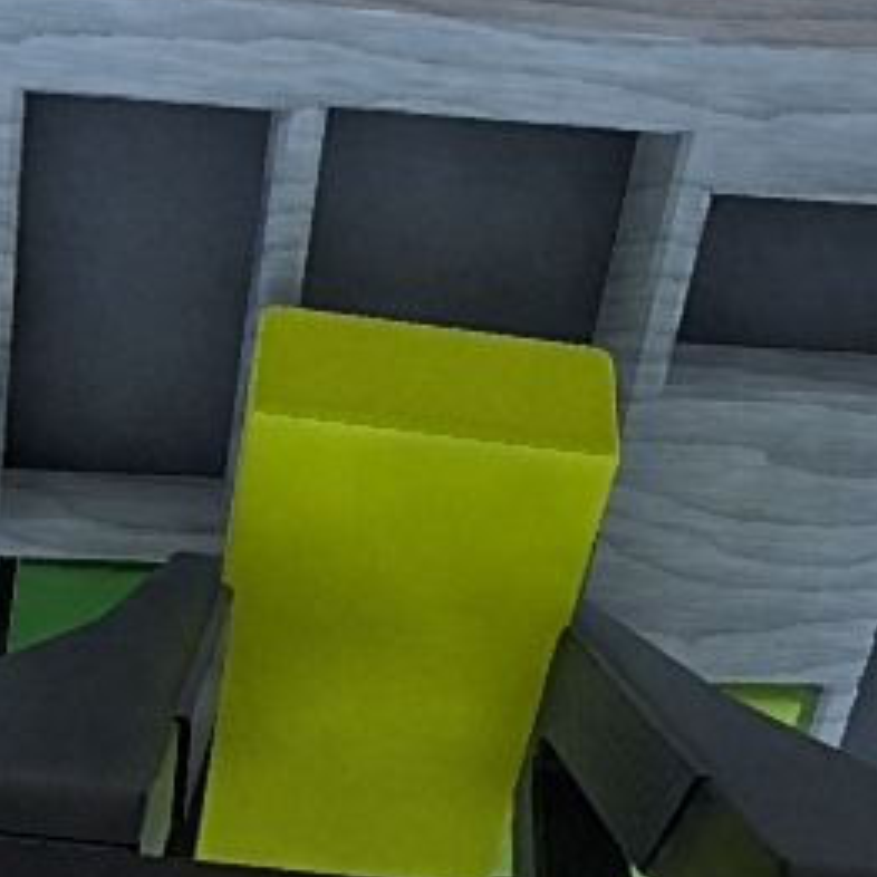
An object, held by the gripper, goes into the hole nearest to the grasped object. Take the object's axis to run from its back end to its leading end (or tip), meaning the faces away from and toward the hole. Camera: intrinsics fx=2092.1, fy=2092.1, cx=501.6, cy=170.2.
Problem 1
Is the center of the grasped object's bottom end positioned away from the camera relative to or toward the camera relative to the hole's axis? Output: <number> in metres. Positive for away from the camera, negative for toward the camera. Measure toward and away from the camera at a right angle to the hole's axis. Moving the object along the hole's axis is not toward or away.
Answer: 0.0051

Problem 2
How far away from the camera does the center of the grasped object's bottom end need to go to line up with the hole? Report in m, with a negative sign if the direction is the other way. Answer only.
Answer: -0.0051

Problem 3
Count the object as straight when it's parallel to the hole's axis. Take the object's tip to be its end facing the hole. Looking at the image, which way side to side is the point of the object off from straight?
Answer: Right

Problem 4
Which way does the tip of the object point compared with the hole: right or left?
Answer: Right

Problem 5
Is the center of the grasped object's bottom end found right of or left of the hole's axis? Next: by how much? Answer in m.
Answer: left, 0.0084 m

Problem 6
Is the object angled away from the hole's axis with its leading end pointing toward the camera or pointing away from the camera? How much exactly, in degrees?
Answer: toward, 6°

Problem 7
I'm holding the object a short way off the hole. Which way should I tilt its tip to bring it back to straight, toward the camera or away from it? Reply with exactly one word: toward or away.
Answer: away

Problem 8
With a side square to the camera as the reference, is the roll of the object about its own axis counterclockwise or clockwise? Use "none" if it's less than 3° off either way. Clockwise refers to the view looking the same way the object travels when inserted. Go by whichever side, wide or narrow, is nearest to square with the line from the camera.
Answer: clockwise

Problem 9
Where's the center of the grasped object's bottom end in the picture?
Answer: (387, 563)

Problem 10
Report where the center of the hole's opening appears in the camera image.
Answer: (455, 408)

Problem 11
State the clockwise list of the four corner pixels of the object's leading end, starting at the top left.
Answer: (262, 296), (615, 343), (490, 781), (196, 749)

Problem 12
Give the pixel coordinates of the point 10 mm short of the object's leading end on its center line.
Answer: (383, 652)

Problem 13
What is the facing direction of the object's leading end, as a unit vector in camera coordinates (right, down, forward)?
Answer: [0.00, -0.61, 0.79]

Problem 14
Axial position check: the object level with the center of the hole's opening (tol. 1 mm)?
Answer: no

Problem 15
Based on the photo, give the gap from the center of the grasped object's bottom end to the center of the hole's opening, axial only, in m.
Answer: 0.0137 m

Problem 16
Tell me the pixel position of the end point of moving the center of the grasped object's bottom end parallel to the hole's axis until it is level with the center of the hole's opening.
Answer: (374, 466)
